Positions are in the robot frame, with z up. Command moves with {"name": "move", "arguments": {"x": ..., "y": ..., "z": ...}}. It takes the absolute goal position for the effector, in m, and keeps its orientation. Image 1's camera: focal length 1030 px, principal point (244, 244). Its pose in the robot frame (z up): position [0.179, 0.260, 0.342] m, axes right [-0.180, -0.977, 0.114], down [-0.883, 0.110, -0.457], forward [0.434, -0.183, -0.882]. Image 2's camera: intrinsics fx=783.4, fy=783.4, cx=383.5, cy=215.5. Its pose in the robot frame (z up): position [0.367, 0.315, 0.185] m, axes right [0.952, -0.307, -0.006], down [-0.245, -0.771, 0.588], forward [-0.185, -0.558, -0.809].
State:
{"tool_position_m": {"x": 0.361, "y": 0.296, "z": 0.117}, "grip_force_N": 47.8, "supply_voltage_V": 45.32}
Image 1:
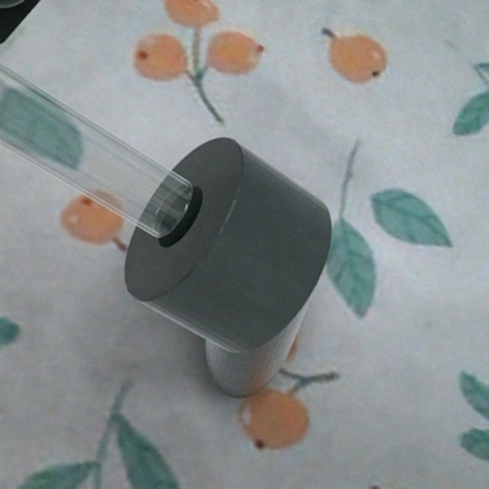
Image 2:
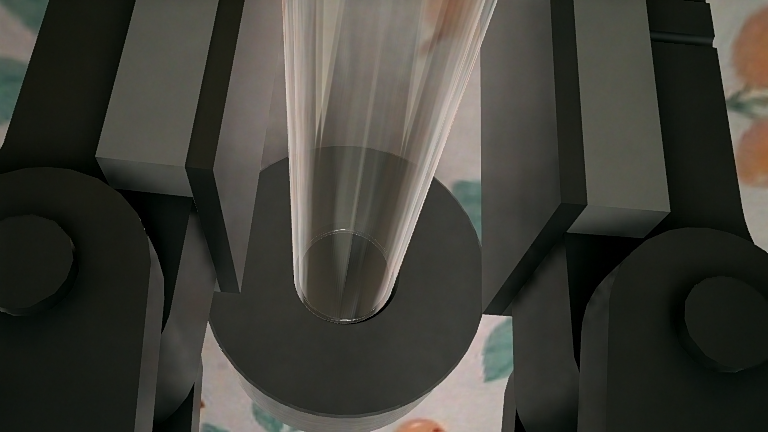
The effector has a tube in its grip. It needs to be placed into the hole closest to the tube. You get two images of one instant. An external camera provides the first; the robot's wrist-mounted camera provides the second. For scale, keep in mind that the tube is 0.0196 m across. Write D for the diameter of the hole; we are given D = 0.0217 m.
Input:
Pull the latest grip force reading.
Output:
47.8 N
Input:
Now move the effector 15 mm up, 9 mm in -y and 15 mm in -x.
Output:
{"name": "move", "arguments": {"x": 0.346, "y": 0.287, "z": 0.132}}
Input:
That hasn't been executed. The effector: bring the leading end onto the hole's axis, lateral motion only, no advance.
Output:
{"name": "move", "arguments": {"x": 0.362, "y": 0.297, "z": 0.115}}
